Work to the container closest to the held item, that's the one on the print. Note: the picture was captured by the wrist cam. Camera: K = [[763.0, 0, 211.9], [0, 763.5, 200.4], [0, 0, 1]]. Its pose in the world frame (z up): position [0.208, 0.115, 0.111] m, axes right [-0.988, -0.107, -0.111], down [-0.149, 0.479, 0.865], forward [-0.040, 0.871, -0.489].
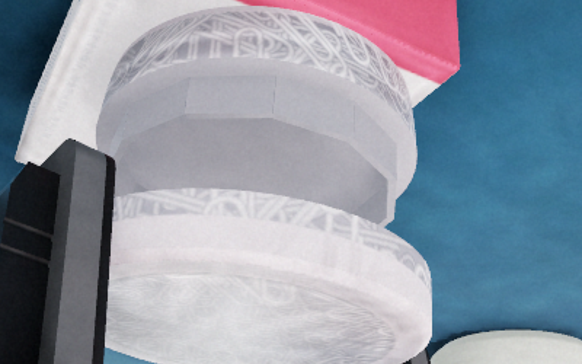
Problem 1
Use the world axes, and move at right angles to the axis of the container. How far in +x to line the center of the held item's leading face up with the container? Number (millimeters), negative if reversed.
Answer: -1.1

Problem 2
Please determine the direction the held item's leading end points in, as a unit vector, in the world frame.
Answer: [0.00, -0.05, -1.00]

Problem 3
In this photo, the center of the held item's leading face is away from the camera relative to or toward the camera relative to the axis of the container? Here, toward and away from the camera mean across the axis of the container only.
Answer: Toward

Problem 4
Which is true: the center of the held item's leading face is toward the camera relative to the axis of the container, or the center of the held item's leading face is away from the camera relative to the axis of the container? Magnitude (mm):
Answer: Toward, 8.1 mm

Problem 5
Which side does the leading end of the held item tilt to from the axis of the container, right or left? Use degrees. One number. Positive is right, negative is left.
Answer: 0

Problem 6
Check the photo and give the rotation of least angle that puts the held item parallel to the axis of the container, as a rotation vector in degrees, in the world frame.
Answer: [3, 0, 0]

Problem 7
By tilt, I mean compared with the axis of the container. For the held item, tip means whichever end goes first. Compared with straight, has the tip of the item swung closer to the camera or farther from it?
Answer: closer

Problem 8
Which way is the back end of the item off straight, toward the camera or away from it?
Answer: Away from the camera, by 3°.
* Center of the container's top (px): (249, 198)
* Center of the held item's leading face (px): (239, 275)
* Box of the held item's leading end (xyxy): [55, 189, 430, 333]
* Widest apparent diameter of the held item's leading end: 376 px
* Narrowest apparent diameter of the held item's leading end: 139 px
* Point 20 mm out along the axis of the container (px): (239, 295)
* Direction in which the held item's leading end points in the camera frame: [0.12, -0.89, 0.45]

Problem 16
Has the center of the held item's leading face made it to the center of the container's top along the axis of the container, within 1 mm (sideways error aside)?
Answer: No
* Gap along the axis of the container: 19.7 mm
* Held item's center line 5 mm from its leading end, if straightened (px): (236, 303)
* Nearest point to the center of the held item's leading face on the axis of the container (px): (239, 294)
